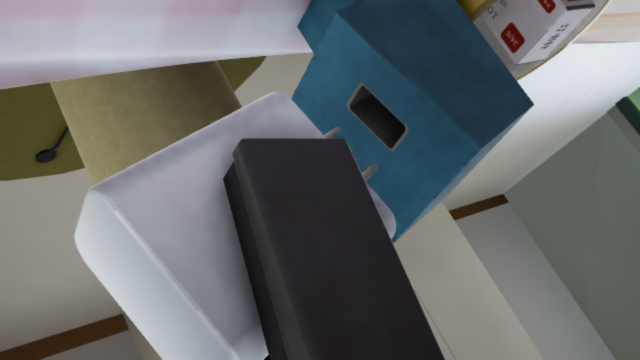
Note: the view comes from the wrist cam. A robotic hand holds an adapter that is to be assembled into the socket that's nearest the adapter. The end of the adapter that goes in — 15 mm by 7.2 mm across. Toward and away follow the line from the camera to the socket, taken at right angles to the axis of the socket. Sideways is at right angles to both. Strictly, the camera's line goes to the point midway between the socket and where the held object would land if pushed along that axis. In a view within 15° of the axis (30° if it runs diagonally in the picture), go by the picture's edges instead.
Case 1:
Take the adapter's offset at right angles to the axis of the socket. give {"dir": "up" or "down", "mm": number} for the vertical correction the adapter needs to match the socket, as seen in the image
{"dir": "up", "mm": 4.7}

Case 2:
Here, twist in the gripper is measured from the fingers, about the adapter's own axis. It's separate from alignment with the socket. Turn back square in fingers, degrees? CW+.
+3°

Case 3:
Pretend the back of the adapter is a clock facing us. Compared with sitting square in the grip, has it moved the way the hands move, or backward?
It has moved backward, 3°.

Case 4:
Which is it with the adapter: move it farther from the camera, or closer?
Move it farther from the camera, 1.9 mm.
